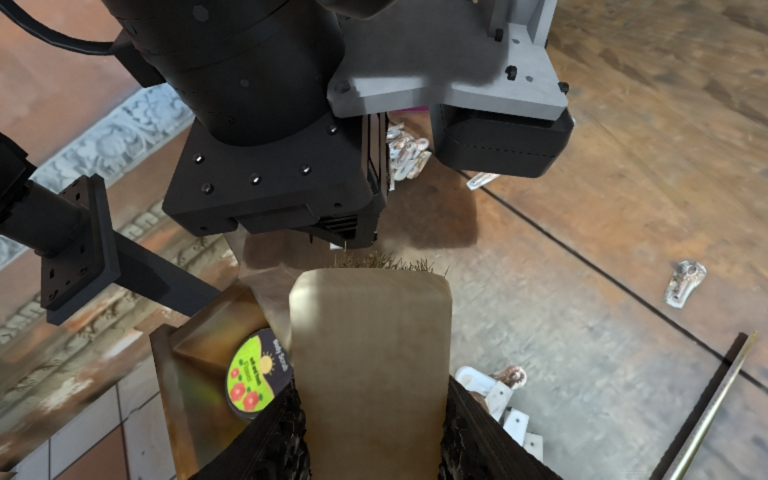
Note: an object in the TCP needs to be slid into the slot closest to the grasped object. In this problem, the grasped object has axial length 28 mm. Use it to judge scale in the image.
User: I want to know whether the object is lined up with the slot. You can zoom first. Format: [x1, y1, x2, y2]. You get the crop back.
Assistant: [270, 190, 370, 290]
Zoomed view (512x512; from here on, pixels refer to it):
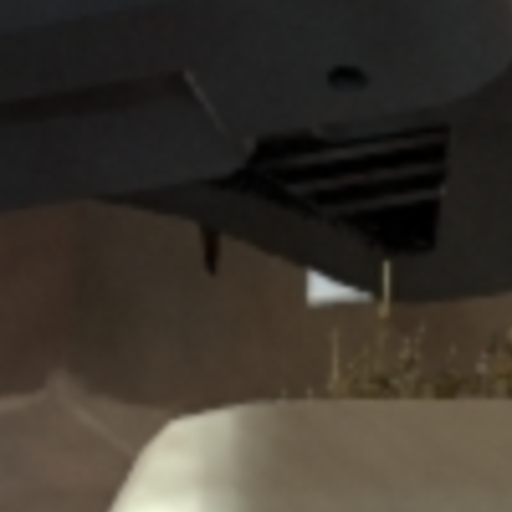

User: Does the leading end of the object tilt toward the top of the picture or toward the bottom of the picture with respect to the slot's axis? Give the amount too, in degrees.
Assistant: 3° up

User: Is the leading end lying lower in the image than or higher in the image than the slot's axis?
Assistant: Lower

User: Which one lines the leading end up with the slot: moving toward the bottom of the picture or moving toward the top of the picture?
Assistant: Up

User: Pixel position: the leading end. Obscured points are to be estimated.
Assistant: [308, 272]

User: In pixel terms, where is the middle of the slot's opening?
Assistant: [208, 215]

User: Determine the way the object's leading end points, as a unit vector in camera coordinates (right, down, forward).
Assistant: [-0.96, 0.19, 0.20]

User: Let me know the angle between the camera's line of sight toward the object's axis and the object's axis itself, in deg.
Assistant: 71

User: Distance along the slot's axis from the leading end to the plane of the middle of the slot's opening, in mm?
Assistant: 10 mm

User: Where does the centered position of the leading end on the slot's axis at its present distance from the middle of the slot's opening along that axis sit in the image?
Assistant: [289, 193]

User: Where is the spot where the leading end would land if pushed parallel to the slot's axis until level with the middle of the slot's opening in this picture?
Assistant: [228, 293]
